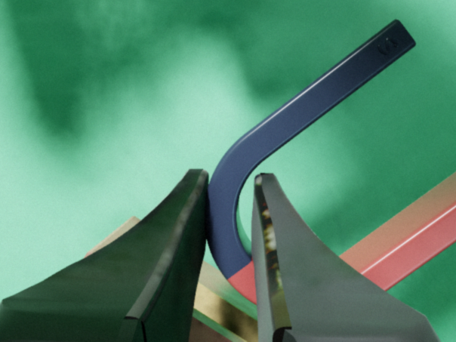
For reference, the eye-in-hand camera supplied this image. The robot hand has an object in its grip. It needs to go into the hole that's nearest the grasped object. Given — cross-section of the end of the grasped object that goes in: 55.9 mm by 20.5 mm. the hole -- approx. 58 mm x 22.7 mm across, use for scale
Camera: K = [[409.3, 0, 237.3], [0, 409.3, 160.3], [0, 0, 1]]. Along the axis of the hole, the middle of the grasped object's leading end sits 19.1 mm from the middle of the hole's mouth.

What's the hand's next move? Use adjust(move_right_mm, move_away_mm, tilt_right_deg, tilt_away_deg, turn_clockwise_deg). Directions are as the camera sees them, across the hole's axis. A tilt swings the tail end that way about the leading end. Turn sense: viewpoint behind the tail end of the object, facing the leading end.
adjust(6.3, 21.5, -19, 0, -2)

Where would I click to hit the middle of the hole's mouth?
(221, 310)

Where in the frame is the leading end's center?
(227, 267)

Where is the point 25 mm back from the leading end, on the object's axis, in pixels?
(293, 218)

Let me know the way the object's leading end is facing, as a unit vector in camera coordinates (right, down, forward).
[-0.79, 0.60, 0.07]

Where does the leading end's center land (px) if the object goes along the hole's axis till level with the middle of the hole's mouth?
(192, 319)

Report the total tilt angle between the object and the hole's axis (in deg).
19.4
